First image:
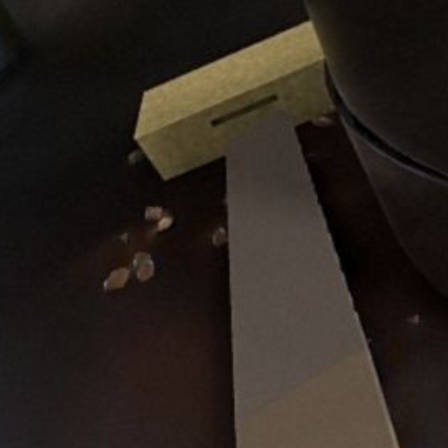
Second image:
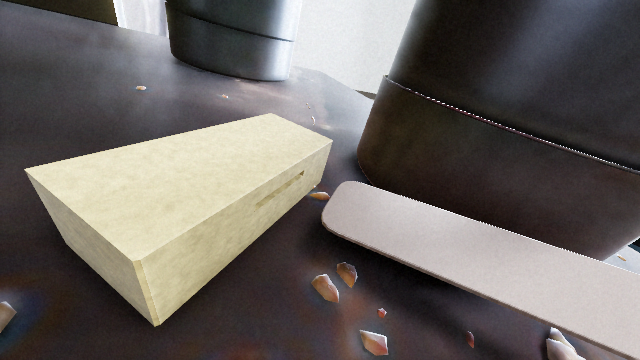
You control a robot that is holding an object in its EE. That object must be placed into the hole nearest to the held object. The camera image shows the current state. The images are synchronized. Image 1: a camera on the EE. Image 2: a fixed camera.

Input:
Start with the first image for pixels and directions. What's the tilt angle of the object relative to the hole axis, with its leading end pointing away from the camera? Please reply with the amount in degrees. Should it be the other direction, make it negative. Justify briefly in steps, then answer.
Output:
If it were straight, the object would be seen about 34° from end-on
It's seen about 27° from end-on
Its tail end leans 34 - 27 = 7° nearer to the camera, so its leading end points further from the camera
=> 7

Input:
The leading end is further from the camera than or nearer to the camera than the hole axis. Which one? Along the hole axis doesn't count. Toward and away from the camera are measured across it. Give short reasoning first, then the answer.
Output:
The first image: leading end at [256, 124], hole at [244, 110]
The second image: leading end at [330, 197], hole at [283, 187]
Let g be the gap along the axis, d the offset away from the first image's camera, and s the offset to the right in the first image
s ≈ 4.0 mm
In the first image it looks 5.8 mm out along the axis: 0.53 g + 0.85 d - 0.01 s = 5.8
In the second image it looks 16.7 mm out along the axis: 0.92 g + 0.14 d + 0.37 s = 16.7
Solving: g = 17.1 mm, d = -3.8 mm
=> nearer

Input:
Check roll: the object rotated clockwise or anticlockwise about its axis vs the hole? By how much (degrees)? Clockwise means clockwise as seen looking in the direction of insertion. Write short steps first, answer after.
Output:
Across its leading end, its midline runs from [232, 139] to [280, 109]
Matched to the hole, that would run from [230, 136] to [281, 112]
So it's rolled about 8° anticlockwise
=> anticlockwise, 8°

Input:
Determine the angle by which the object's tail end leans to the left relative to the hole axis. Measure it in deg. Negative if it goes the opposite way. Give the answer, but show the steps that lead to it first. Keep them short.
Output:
Leading end at [256, 124]
50 mm back along its center line: [268, 197]
If it were straight, that would be at [267, 213]
The difference has a component of 2.9 px to the right
At about 3.27 px/mm, that's 2.9 / 3.27 = 0.9 mm
Its tail end leans asin(0.9 / 50) = 1° that way, so its leading end points to the left
=> -1
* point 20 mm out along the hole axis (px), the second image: [330, 213]
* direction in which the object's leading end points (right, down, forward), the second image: [-0.91, -0.32, 0.28]
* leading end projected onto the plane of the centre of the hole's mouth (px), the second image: [291, 177]
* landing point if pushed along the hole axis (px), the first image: [253, 101]
